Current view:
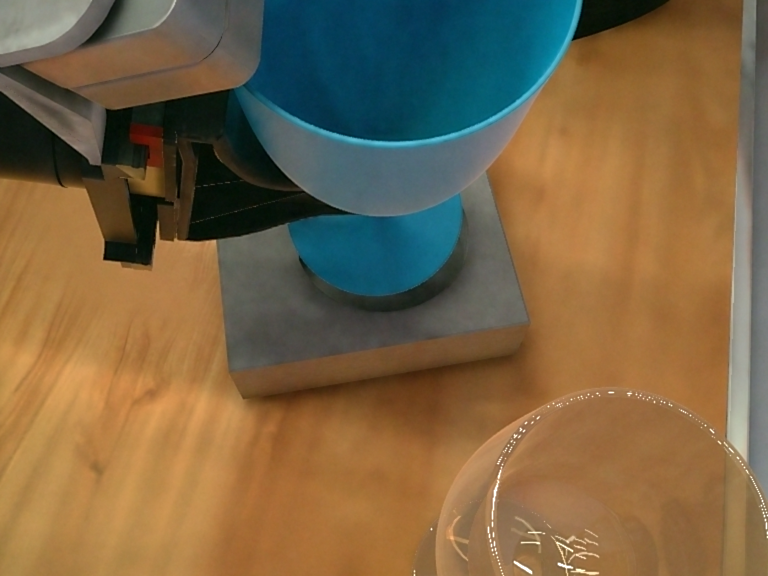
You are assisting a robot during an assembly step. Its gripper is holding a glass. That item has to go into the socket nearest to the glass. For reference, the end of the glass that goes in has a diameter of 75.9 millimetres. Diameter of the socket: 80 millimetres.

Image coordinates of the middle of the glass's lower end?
(374, 210)
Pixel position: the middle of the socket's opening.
(381, 231)
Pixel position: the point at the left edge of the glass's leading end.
(286, 208)
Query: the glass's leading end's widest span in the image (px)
175 px
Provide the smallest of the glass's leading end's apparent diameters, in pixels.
166 px
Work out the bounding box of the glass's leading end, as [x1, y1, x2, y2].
[286, 129, 461, 296]
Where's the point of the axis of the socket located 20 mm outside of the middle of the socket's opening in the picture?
(382, 208)
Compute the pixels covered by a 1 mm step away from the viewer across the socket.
1.9
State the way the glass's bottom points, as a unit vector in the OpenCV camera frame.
[-0.03, 0.21, 0.98]
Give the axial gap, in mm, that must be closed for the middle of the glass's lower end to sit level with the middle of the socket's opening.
19.1 mm
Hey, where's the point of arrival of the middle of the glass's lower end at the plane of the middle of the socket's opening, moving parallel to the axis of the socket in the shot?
(374, 232)
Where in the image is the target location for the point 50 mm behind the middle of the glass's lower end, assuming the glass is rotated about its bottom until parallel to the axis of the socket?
(375, 140)
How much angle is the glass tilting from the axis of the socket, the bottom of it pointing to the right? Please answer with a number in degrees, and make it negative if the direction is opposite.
-1
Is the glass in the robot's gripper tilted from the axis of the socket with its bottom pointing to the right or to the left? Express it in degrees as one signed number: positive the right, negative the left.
-1
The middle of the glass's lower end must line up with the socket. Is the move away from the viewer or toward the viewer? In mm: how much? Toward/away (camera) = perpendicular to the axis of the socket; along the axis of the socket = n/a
away, 0.5 mm
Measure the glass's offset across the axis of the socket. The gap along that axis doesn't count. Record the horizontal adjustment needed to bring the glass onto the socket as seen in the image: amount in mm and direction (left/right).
3.4 mm right
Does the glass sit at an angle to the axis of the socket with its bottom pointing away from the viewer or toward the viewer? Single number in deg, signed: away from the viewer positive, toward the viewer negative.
13
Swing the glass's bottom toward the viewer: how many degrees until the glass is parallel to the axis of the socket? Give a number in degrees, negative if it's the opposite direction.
13
